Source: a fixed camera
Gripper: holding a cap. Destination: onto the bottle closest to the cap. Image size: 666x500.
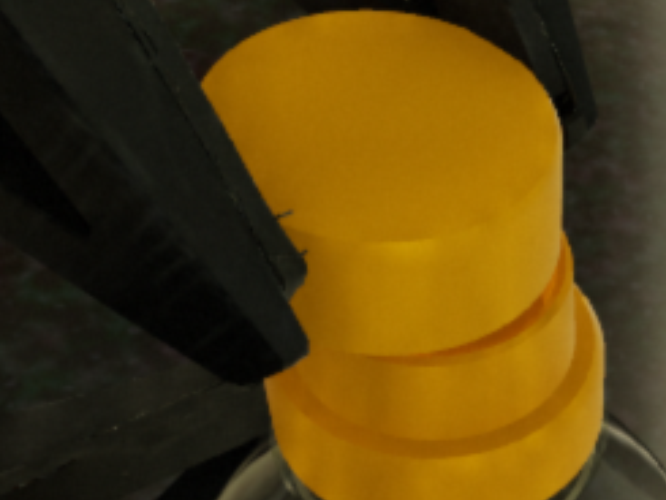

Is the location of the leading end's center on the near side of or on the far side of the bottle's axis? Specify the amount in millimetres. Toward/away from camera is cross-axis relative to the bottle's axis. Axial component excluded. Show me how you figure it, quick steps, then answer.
Leading end at (391, 230), bottle at (430, 256)
Gap along the axis ≈ 1.6 mm
Pushed straight on, it lands at (392, 244)
Its miss has a component of 13.9 px to the far side
Scale that way ≈ 8.09 px/mm
Offset = 13.9 / 8.09 = 1.7 mm
Answer: far side, 1.7 mm
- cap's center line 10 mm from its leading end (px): (382, 142)
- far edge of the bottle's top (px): (419, 160)
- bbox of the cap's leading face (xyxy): [209, 119, 560, 357]
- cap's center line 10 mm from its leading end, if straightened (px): (381, 141)
